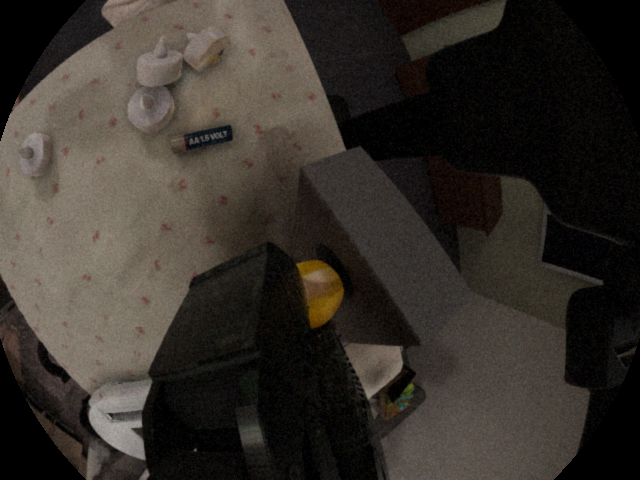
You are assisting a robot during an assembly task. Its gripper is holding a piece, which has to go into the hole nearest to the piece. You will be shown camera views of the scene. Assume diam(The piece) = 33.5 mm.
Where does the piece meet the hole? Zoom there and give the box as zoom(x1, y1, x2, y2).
zoom(280, 220, 400, 340)
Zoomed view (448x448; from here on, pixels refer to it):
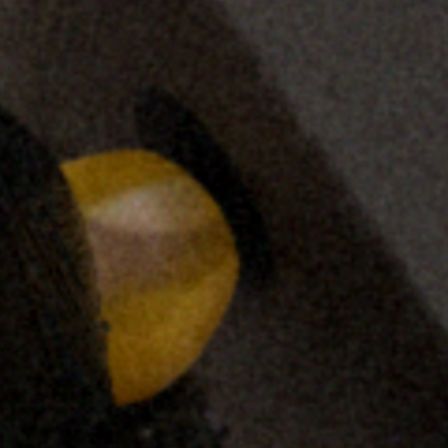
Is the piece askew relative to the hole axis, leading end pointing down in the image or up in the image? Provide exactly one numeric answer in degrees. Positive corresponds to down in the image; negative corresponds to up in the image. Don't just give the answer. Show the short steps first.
Leading end at (201, 205)
10 mm back along its center line: (146, 247)
If it were straight, that would be at (142, 241)
The difference has a component of 7.1 px down in the image
At about 7.22 px/mm, that's 7.1 / 7.22 = 1.0 mm
Its rear end leans asin(1.0 / 10) = 6° that way, so its leading end points up in the image
Answer: -6
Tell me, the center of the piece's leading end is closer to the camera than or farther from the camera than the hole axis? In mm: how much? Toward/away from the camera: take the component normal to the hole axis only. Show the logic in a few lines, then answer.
Leading end at (201, 205), hole at (200, 195)
Gap along the axis ≈ 4.0 mm
Pushed straight in, it lands at (224, 192)
Its miss has a component of 21.8 px closer to the camera
Scale that way ≈ 2.18 px/mm
Offset = 21.8 / 2.18 = 10.0 mm
Answer: 10.0 mm closer
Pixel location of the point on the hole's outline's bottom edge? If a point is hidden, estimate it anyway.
(262, 298)
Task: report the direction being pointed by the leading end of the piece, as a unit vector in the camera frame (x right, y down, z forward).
[0.78, -0.53, 0.33]
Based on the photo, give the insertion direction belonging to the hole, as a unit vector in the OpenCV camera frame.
[0.83, -0.44, 0.33]
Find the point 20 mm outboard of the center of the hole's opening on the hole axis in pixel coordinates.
(89, 260)
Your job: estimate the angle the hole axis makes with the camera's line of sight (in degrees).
72
